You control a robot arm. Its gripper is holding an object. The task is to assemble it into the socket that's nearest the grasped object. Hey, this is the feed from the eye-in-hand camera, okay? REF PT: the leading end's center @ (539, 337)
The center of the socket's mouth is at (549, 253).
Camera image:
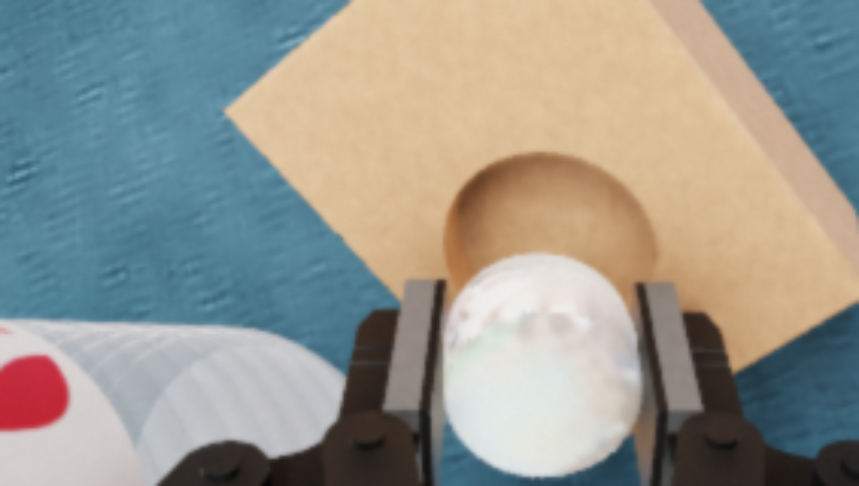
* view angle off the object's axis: 28.2°
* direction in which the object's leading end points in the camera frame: [-0.08, -0.43, 0.90]
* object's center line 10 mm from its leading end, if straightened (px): (529, 369)
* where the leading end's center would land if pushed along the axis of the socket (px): (551, 298)

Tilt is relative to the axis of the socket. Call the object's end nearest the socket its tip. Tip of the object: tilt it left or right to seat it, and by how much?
Right by 9.6°

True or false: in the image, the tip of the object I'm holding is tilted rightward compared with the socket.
False

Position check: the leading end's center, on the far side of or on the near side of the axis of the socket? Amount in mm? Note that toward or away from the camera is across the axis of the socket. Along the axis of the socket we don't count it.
far side, 8.5 mm

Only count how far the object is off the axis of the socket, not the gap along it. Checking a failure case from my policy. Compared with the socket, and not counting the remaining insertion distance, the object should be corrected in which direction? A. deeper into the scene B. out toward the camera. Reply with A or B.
B

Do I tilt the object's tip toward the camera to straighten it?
Yes.

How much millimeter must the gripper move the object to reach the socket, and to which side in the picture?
2.7 mm to the left
